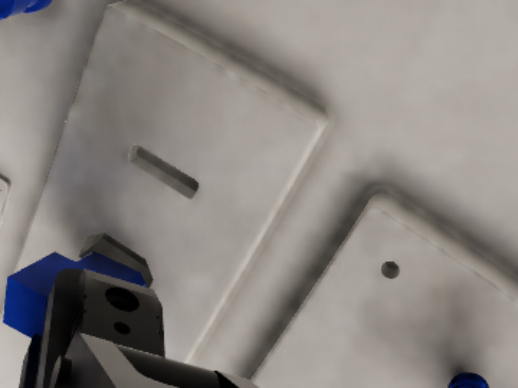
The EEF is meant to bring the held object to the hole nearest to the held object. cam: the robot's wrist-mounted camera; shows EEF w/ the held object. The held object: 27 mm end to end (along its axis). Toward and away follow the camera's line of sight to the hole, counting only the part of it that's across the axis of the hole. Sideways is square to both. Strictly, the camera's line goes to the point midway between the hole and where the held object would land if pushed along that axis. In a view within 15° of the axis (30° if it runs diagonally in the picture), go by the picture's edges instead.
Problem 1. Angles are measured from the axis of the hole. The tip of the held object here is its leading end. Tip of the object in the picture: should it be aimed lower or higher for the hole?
higher
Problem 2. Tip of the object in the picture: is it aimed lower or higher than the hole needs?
lower
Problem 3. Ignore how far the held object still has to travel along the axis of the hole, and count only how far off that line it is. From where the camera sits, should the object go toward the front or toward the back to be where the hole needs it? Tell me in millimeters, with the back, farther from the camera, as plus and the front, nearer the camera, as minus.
-2 mm
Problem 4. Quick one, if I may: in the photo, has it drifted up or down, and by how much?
Down, 2 mm
